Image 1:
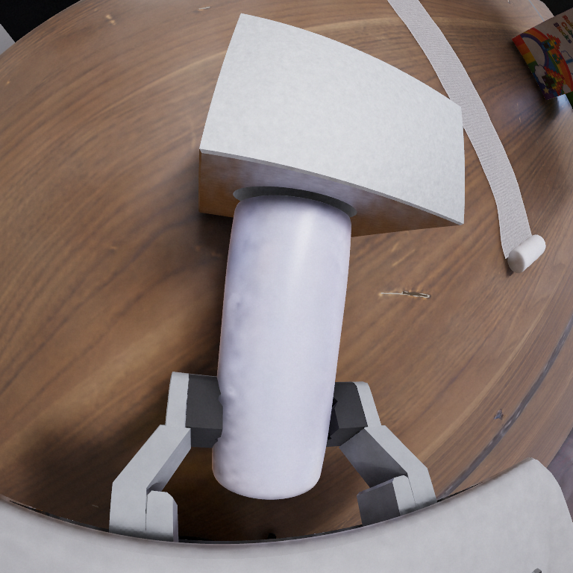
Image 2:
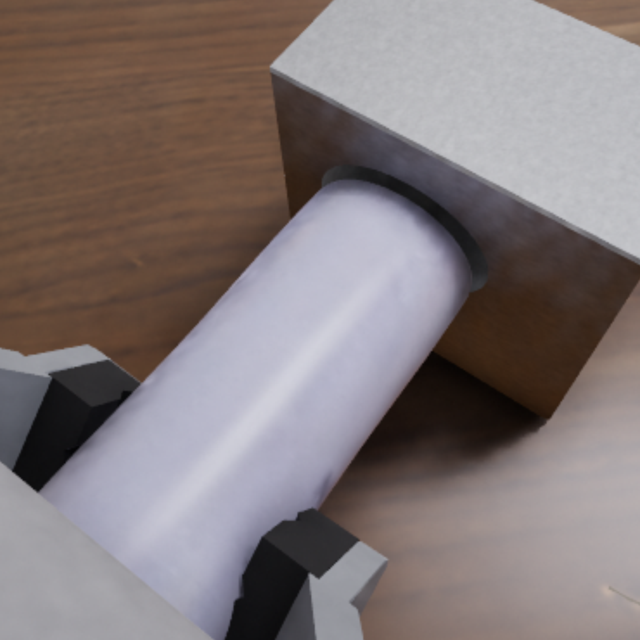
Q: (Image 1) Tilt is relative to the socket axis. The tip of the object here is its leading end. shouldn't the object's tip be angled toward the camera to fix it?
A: yes

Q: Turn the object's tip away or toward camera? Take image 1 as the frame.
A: toward

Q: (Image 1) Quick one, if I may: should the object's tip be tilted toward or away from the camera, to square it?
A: Toward

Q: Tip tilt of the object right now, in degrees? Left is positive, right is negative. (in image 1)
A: +2°

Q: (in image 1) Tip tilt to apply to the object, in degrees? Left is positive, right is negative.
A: -2°

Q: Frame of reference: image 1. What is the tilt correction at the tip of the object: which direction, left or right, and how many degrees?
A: Right, 2°
